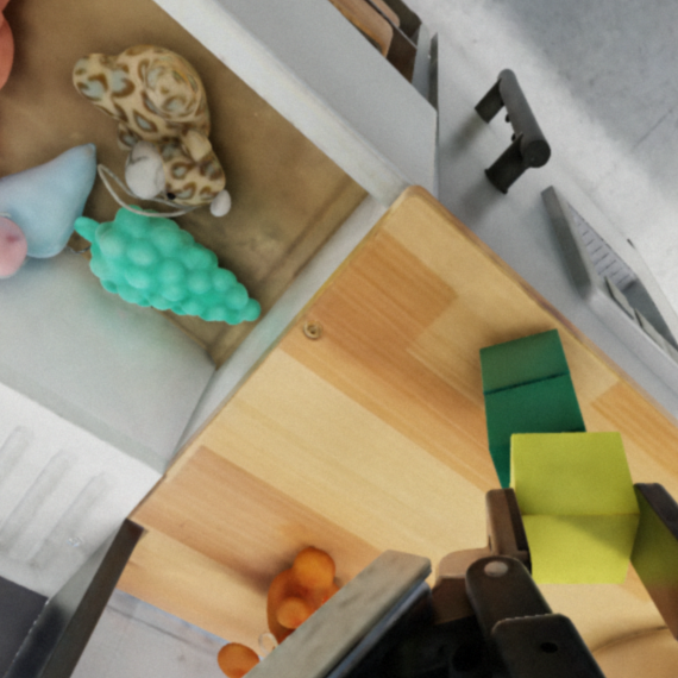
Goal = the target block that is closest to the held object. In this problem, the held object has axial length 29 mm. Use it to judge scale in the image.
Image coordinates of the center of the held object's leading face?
[561, 468]
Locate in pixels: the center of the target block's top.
[546, 474]
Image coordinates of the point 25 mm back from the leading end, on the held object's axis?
[571, 538]
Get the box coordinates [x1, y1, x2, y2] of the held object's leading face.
[509, 430, 620, 502]
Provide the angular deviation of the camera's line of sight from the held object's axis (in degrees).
46 degrees
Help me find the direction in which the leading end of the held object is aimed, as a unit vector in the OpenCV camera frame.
[0.04, -0.69, 0.73]
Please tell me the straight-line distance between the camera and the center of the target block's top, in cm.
20.5 cm
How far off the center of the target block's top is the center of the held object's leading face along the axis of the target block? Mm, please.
9 mm
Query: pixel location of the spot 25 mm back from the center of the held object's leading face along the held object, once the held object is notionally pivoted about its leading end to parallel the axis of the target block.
[576, 532]
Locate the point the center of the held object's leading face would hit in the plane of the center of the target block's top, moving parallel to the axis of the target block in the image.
[557, 448]
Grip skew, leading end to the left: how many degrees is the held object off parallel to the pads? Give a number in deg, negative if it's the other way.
-3
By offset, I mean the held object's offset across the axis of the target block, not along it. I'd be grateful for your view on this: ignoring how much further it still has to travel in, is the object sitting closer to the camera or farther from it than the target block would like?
closer
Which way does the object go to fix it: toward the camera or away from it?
Away from the camera, 9 mm.
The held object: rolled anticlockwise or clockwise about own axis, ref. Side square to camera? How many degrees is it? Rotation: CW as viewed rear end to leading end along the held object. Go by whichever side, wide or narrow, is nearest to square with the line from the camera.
clockwise, 10 degrees
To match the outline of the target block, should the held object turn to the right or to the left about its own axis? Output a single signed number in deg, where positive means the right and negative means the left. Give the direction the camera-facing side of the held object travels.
-14
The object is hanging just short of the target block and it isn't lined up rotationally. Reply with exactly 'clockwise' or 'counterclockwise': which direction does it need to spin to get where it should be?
counterclockwise
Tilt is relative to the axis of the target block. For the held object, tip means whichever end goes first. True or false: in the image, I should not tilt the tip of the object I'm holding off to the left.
False
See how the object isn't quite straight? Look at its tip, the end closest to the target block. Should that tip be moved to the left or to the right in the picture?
Left
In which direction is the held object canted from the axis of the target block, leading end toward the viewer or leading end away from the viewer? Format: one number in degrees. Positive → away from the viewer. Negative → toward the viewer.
-4
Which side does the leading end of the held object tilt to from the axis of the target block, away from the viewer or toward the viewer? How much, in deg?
toward, 4 degrees
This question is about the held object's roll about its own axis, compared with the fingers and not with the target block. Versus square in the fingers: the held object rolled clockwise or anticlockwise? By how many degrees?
anticlockwise, 1 degree
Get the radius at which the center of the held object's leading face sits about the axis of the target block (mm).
11 mm
